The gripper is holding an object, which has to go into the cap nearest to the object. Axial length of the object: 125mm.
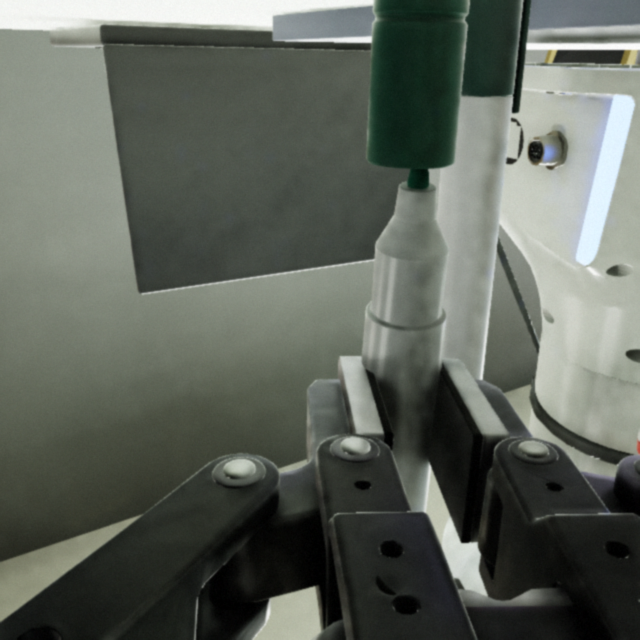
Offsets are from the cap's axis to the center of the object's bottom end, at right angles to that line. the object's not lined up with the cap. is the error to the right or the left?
to the right
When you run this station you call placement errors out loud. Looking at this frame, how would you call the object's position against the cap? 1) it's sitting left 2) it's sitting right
2
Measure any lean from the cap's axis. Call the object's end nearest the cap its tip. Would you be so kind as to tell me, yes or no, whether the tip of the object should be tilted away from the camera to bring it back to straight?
Yes
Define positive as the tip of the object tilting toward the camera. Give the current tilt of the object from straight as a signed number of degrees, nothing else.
7
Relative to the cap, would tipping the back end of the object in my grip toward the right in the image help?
Yes
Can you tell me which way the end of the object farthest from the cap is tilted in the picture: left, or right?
Left
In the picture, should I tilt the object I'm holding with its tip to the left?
Yes
